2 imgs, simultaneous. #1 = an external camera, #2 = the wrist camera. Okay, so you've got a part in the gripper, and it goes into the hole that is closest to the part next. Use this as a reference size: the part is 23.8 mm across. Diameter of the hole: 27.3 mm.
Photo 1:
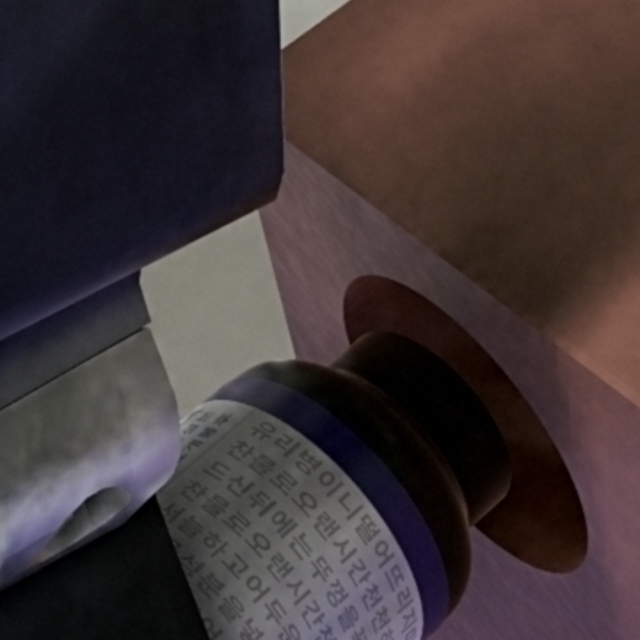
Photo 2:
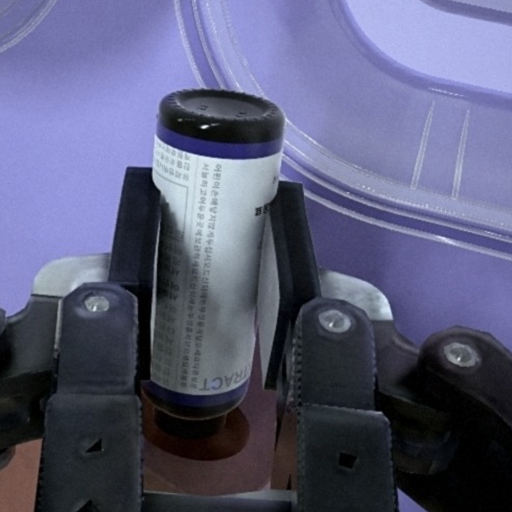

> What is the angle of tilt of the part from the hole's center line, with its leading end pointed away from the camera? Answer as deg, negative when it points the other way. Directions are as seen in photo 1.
8
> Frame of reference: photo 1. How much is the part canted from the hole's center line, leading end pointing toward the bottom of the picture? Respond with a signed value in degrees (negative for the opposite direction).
-3
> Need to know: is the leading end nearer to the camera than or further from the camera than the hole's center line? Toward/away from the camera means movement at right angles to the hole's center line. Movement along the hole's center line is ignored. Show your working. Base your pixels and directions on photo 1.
Photo 1: leading end at (430, 418), hole at (463, 425)
Photo 2: leading end at (189, 416), hole at (190, 418)
Let g be the gap along the axis, d the offset away from photo 1's camera, and s the offset downward in photo 1
s ≈ -1.9 mm
In photo 1 it looks 1.6 mm out along the axis: 0.94 g + 0.35 d = 1.6
In photo 2 it looks -0.5 mm across the axis (right is positive): 0.86 d - 0.51 s = -0.5
Solving: g = 2.3 mm, d = -1.7 mm
So: Nearer
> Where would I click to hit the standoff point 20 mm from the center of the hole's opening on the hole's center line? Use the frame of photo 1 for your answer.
(261, 582)
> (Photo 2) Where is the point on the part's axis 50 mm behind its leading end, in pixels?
(212, 204)
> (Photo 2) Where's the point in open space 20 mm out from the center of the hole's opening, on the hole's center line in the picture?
(212, 344)
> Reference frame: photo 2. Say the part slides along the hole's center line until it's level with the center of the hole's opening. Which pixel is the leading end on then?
(186, 424)
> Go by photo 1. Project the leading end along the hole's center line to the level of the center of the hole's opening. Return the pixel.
(454, 400)
